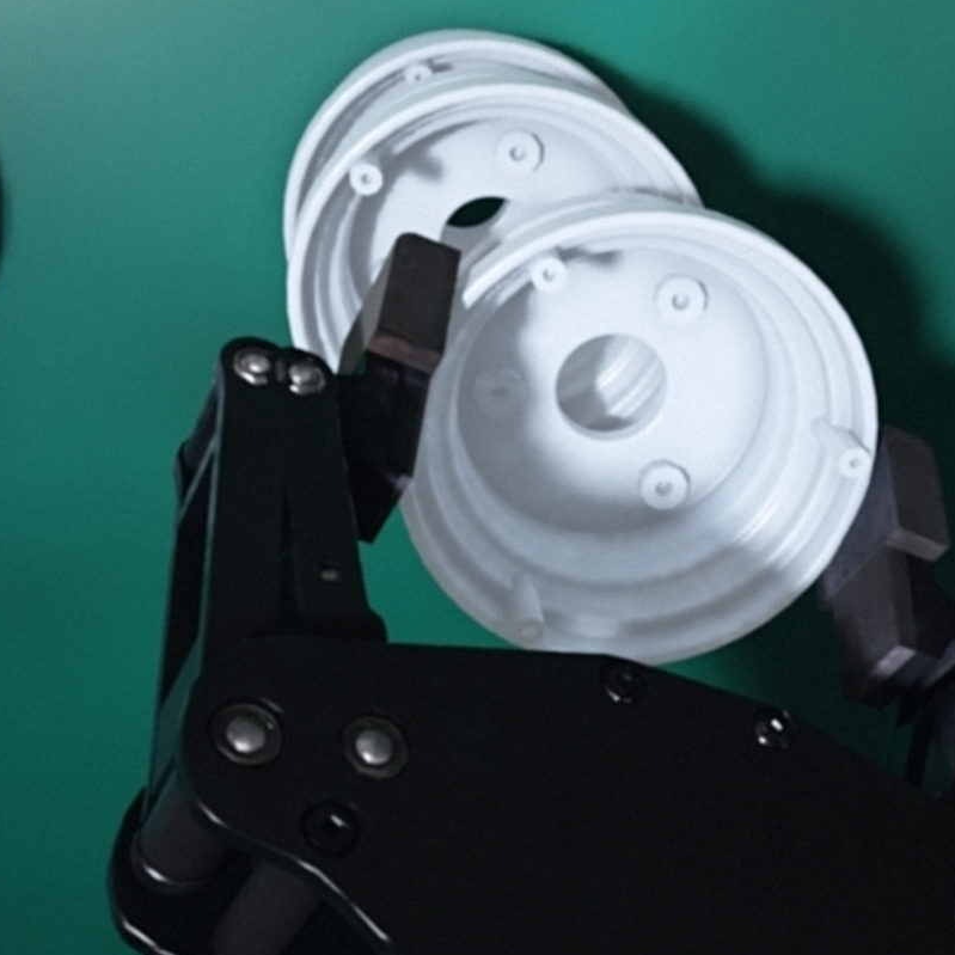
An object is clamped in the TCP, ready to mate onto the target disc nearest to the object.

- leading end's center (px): (608,380)
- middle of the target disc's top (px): (510,301)
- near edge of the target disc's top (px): (422,100)
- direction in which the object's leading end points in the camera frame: [-0.20, -0.37, 0.91]
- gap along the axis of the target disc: 7.3 mm
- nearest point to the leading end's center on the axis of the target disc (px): (517,320)
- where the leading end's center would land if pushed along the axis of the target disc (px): (598,359)
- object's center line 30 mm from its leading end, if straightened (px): (654,479)
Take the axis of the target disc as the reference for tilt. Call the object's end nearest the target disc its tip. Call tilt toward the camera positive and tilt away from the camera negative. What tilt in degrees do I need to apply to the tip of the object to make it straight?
+4.8°
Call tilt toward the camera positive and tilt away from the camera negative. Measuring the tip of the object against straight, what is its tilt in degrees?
-4.8°
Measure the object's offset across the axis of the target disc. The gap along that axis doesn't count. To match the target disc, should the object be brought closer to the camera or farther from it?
Closer
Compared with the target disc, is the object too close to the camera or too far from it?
Too far
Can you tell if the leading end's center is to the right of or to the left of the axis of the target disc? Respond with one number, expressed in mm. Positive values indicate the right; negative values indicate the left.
+8.2
